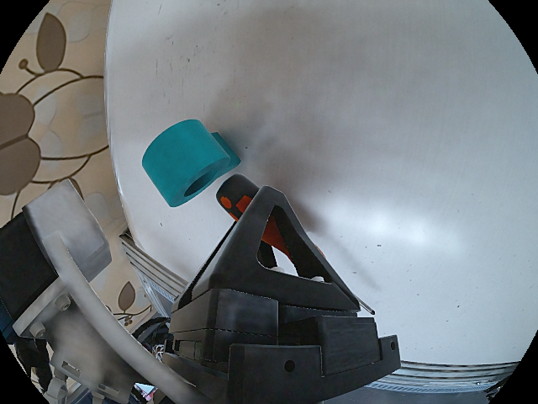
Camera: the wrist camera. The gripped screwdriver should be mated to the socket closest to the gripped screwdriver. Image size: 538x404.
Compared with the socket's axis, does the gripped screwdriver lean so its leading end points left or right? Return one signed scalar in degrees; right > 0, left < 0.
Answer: -8
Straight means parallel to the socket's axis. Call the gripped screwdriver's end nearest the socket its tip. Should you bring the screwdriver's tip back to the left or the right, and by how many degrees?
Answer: The right, 8°
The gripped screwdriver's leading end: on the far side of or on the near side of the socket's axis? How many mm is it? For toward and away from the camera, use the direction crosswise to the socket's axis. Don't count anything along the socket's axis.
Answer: Hard to tell from this view: somewhere between 3 mm to the near side and 9 mm to the far side. A closer look or another angle would help.
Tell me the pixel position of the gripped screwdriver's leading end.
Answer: [224, 182]
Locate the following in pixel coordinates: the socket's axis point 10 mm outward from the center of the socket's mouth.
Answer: [210, 196]
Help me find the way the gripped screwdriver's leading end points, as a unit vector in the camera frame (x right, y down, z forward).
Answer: [-0.74, -0.67, -0.06]
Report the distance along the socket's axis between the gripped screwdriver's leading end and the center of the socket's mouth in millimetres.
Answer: 9 mm
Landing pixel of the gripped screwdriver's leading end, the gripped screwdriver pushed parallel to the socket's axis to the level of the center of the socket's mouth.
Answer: [215, 172]
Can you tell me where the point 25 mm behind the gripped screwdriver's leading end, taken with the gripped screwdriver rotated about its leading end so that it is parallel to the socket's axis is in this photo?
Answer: [250, 214]
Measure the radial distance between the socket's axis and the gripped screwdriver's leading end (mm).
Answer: 12
